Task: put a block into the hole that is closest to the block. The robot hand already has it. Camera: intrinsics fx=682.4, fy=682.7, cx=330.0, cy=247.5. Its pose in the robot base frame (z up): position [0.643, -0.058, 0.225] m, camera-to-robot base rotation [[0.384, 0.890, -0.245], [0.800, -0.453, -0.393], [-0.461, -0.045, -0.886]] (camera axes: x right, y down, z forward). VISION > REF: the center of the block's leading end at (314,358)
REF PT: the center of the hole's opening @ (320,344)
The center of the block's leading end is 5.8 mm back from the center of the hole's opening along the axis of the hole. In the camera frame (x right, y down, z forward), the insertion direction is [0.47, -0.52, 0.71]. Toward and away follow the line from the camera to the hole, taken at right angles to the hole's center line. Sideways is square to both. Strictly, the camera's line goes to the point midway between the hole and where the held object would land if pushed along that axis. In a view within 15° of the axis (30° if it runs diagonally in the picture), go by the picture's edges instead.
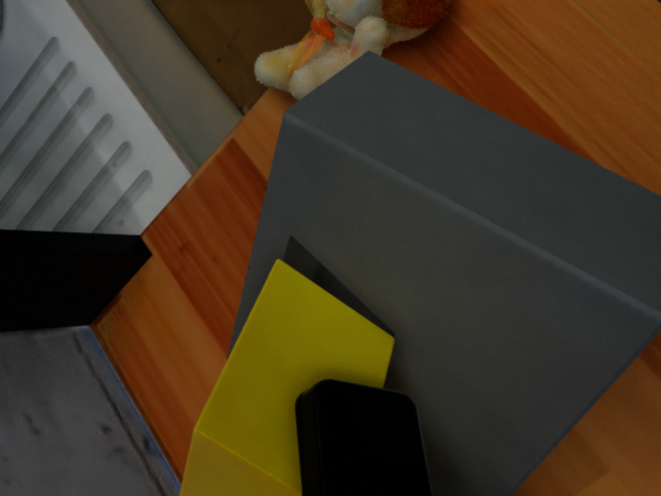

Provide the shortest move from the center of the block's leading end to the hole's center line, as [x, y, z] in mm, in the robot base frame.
[-0.2, -2.4, -0.9]
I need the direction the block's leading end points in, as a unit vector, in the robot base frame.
[-0.64, 0.19, -0.75]
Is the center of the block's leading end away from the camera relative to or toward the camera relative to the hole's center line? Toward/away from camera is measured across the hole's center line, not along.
Toward
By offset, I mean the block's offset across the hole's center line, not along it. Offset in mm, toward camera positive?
2 mm
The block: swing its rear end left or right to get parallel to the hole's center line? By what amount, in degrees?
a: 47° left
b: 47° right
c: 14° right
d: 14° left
d
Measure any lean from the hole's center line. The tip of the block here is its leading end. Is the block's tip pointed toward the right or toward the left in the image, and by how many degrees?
Toward the left, 14°
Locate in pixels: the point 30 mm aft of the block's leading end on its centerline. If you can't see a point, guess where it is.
(270,481)
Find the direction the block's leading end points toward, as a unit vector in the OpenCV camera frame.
[0.25, -0.62, 0.75]
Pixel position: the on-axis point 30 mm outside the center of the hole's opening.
(243,442)
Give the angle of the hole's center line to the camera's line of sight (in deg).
51°
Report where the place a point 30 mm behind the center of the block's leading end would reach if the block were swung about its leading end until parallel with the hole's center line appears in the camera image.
(233,463)
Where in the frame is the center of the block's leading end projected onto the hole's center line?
(307,361)
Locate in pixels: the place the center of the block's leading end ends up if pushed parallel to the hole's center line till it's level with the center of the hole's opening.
(327,341)
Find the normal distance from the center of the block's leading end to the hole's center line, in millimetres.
3 mm
